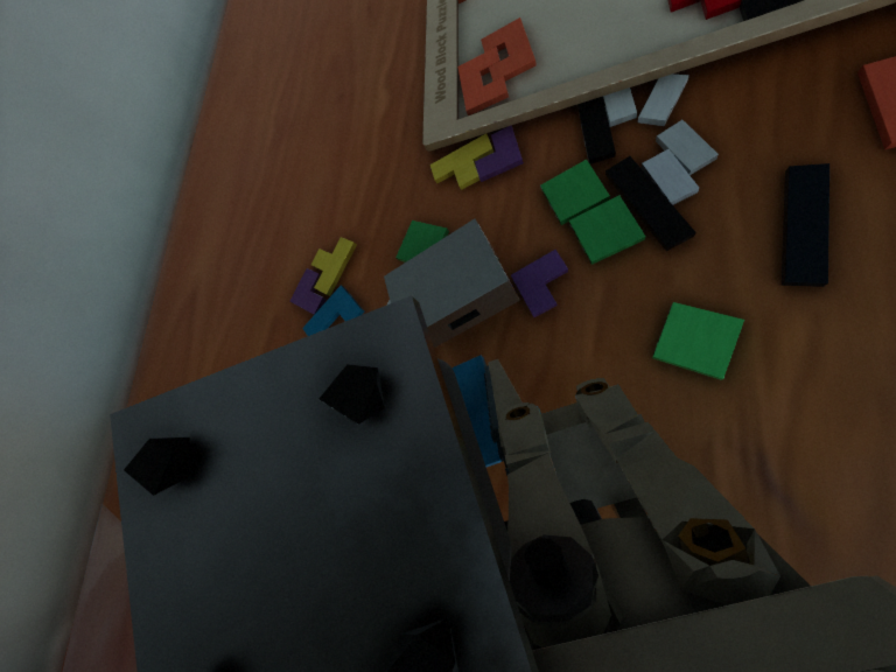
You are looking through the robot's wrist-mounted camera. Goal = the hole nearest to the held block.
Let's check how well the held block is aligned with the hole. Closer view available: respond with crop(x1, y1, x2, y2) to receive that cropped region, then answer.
crop(350, 250, 610, 510)
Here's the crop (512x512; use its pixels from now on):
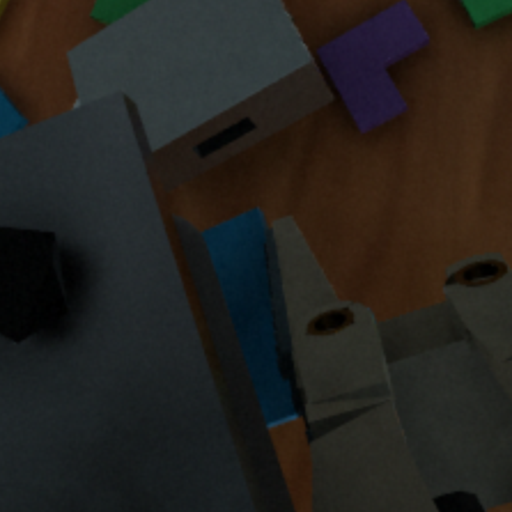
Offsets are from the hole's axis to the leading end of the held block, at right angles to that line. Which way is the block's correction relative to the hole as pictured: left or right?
Right
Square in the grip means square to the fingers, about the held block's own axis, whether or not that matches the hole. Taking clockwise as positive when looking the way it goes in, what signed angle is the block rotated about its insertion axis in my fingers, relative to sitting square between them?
-10°
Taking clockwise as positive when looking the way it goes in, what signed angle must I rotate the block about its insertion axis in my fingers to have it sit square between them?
10°
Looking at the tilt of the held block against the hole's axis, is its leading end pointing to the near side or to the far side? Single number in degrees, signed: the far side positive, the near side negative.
-3
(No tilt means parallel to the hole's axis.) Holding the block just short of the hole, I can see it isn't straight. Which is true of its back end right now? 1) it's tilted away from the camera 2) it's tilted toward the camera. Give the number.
1
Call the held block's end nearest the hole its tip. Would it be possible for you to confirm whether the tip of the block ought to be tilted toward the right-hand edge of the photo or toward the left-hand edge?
It ought to be tilted toward the left-hand edge.
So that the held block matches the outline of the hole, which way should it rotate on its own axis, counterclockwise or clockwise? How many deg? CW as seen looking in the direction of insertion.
0°
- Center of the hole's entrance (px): [224, 138]
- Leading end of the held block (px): [231, 222]
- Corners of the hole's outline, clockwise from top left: [191, 148], [247, 116], [257, 127], [201, 158]
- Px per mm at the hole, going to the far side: 2.3
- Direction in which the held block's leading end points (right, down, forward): [-0.23, -0.83, 0.51]
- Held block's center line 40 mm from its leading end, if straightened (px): [294, 388]
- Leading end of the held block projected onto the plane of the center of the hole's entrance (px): [203, 146]
